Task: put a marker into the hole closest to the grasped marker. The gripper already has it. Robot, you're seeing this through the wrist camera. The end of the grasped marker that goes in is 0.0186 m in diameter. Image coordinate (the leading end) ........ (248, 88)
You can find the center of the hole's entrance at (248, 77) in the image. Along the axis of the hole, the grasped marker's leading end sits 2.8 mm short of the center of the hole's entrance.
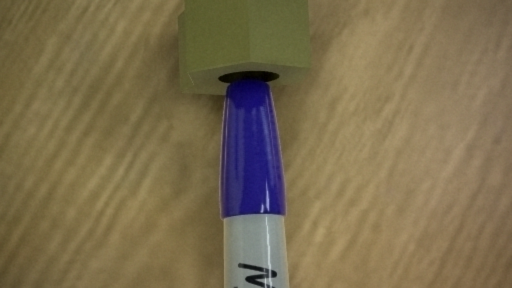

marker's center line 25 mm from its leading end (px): (251, 158)
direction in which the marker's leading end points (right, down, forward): [-0.04, -0.96, 0.28]
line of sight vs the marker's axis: 67.0°
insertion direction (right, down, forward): [-0.05, -1.00, 0.07]
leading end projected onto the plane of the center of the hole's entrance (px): (247, 80)
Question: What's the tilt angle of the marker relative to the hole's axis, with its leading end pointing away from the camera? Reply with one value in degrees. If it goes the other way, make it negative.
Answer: 12.1
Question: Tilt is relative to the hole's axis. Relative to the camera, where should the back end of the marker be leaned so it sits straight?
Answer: Away from the camera
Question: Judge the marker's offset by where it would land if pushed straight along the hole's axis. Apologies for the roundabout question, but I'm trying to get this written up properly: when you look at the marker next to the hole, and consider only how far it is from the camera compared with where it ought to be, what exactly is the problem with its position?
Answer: It's too far from the camera
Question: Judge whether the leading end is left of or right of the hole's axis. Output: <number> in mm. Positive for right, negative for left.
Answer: 0
